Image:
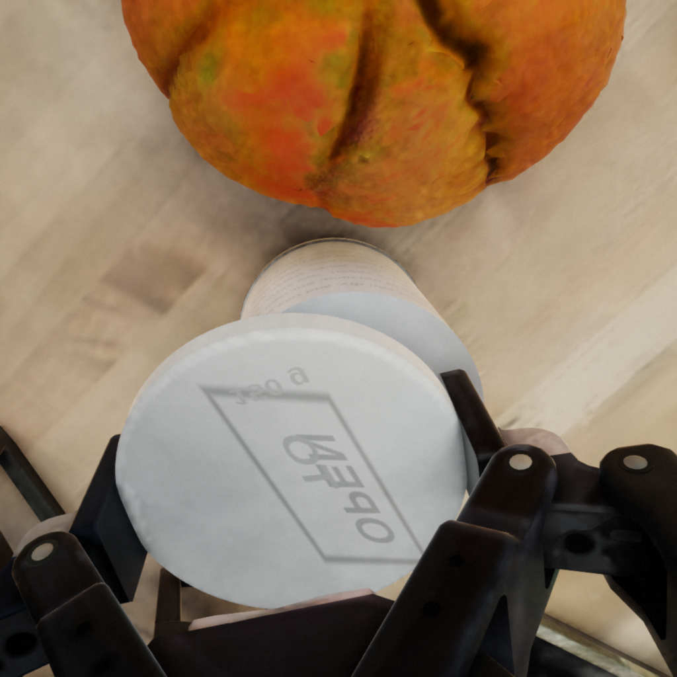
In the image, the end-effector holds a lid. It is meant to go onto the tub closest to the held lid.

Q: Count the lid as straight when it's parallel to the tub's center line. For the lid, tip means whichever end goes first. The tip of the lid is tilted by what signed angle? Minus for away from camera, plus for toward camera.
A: +9°
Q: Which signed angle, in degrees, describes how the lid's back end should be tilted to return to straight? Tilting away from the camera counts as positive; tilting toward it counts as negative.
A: -9°
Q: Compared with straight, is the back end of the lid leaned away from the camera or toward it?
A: Away from the camera
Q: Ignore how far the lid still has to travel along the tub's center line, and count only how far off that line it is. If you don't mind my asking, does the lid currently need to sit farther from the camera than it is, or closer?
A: farther
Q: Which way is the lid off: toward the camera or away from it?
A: Toward the camera, 1.9 mm.
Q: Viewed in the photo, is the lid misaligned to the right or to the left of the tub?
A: Left
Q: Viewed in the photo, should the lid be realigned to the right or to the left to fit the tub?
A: Right
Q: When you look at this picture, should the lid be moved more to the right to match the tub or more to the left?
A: right
